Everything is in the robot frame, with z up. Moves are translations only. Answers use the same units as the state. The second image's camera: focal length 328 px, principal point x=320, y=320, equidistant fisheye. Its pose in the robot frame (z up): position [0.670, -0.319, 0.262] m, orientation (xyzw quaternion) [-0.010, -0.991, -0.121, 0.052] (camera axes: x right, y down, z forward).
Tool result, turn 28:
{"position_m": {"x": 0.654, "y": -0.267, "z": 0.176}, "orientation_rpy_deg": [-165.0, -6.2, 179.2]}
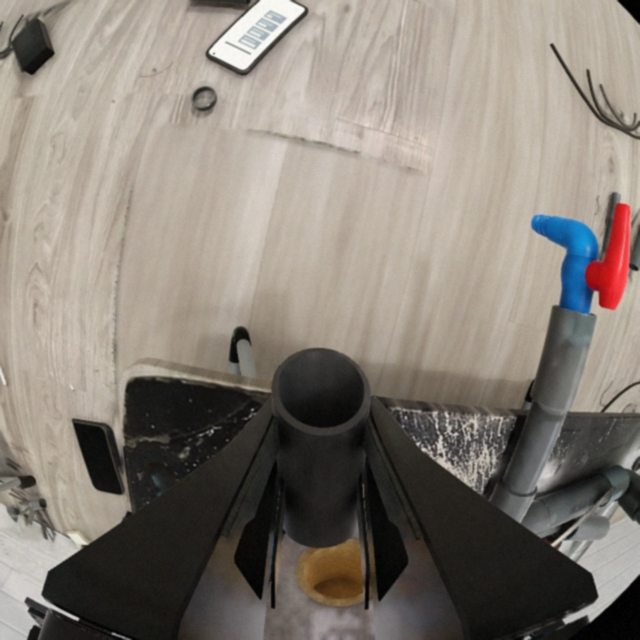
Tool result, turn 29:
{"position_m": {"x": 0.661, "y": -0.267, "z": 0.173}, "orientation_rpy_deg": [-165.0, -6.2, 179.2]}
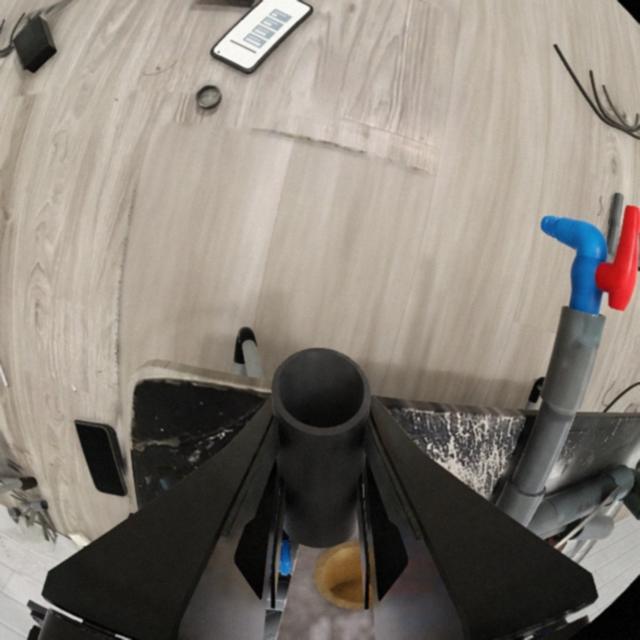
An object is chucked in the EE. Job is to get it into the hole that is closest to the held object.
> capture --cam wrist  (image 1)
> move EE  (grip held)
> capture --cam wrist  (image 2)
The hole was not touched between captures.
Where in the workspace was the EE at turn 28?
{"x": 0.654, "y": -0.267, "z": 0.176}
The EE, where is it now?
{"x": 0.661, "y": -0.267, "z": 0.173}
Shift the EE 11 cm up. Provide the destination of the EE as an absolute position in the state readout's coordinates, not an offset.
{"x": 0.661, "y": -0.267, "z": 0.283}
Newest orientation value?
[-165.0, -6.2, 179.2]
